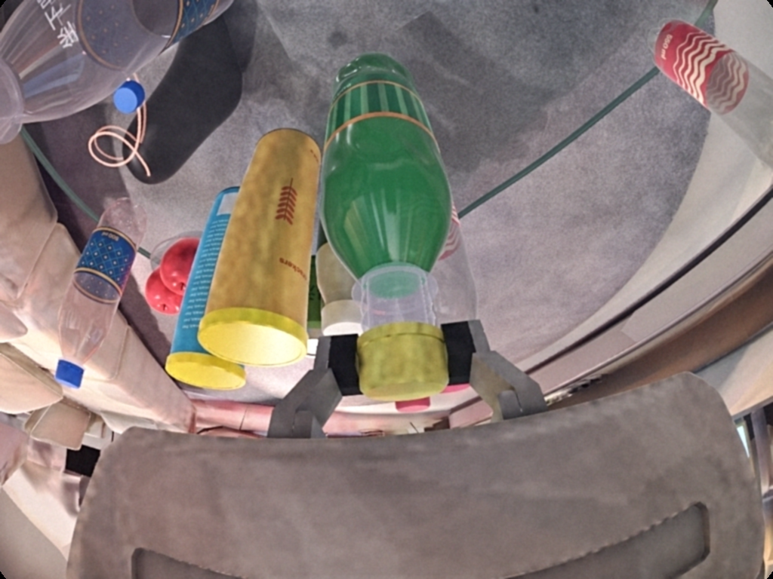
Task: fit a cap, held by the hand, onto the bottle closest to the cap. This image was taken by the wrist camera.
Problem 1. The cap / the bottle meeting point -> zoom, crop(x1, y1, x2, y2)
crop(350, 290, 490, 430)
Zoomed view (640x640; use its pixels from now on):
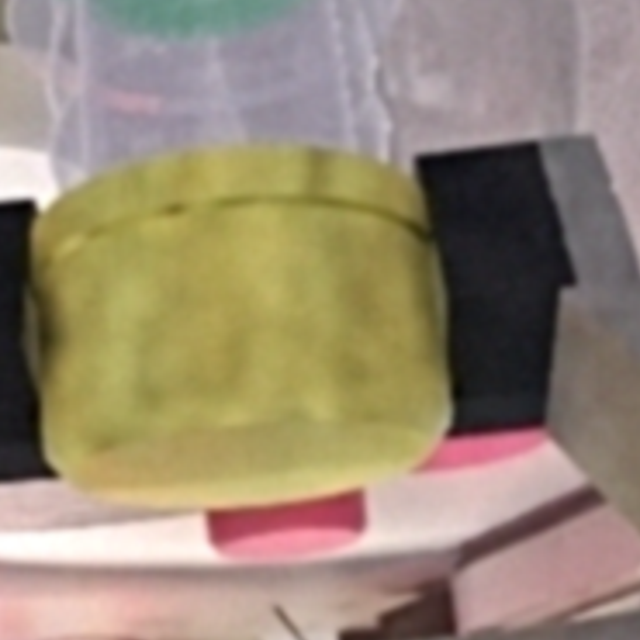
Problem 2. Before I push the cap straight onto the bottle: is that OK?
Yes. It's lined up and straight, so slide it straight on.
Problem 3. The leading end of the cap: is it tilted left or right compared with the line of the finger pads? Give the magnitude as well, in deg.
0°
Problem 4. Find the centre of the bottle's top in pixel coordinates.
(224, 205)
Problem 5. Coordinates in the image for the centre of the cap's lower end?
(229, 230)
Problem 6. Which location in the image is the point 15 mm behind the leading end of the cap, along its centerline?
(246, 413)
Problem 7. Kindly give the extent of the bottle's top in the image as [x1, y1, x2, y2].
[61, 129, 385, 268]
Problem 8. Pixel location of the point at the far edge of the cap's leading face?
(235, 295)
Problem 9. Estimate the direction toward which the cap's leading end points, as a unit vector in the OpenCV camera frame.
[-0.07, -0.85, 0.52]
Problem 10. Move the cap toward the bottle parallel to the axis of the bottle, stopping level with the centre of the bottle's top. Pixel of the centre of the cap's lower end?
(227, 212)
